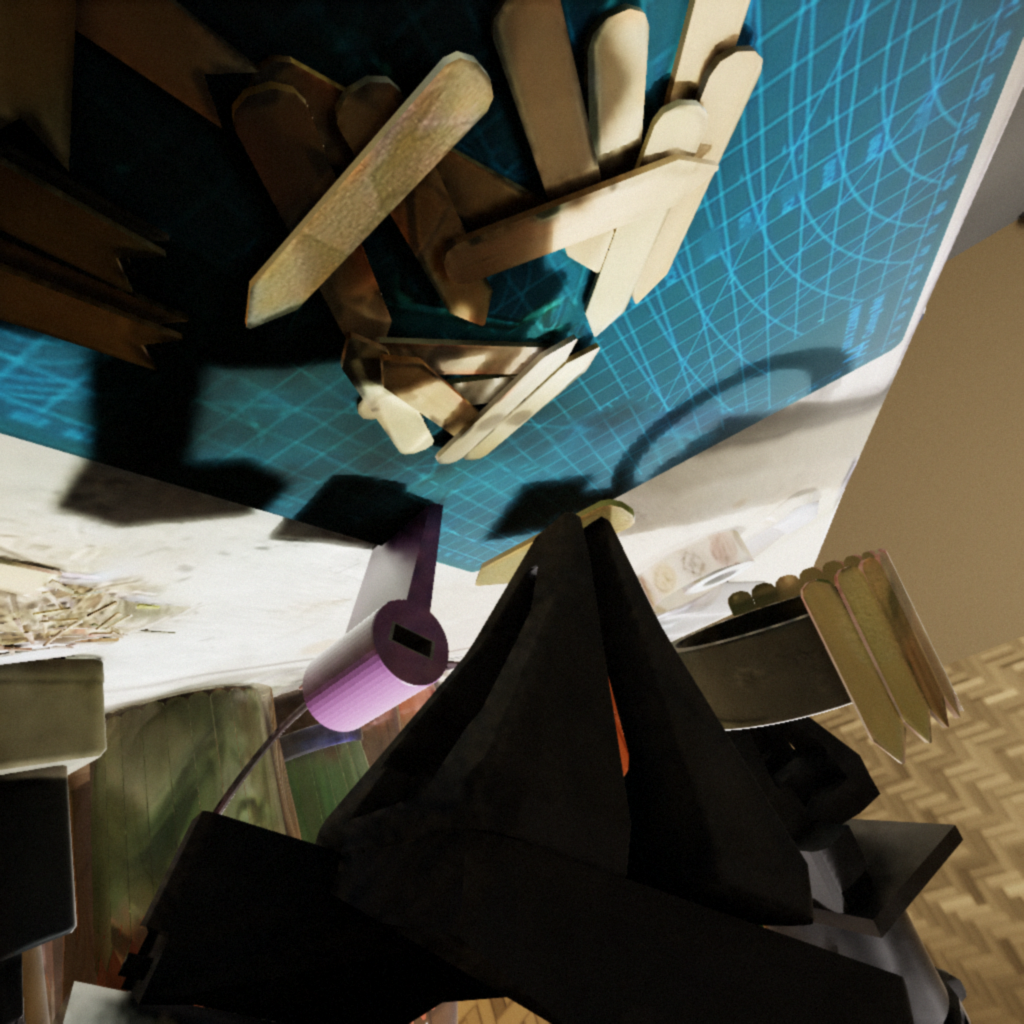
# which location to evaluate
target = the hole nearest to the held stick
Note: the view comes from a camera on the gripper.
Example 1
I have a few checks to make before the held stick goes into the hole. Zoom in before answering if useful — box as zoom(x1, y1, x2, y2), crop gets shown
zoom(360, 490, 570, 700)
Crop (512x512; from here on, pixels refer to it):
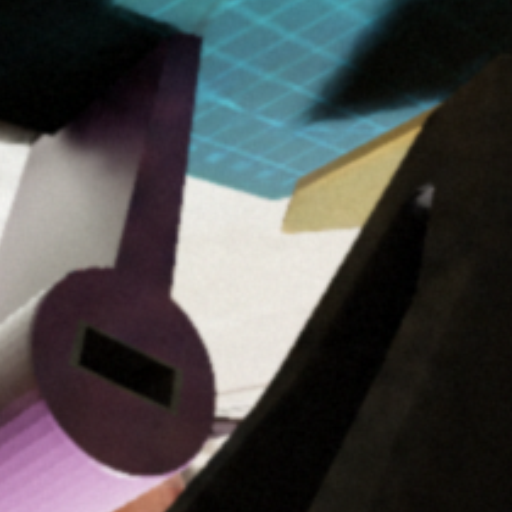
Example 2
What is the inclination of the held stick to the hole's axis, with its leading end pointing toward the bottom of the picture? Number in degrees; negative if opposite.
-6
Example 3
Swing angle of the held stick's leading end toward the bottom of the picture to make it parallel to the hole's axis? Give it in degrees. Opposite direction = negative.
6
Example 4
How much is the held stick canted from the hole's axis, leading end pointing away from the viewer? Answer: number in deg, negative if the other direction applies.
11
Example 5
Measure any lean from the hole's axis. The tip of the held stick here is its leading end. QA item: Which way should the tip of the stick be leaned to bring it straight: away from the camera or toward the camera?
The tip should be leaned 11° toward the camera.
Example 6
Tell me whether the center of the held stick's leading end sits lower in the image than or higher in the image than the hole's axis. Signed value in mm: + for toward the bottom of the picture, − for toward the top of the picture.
-3
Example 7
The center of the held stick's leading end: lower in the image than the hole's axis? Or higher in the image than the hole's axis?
Higher
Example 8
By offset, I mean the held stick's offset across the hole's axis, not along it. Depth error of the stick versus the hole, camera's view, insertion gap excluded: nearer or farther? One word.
farther
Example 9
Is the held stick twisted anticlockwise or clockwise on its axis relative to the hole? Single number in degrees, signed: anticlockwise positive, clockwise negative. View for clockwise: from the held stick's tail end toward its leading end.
2
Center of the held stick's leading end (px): [284, 226]
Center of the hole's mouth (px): [128, 368]
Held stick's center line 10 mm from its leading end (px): [336, 201]
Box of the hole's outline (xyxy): [78, 326, 175, 409]
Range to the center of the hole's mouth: 18.7 cm
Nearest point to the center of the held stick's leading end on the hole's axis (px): [283, 262]
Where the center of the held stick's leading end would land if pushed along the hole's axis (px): [132, 333]
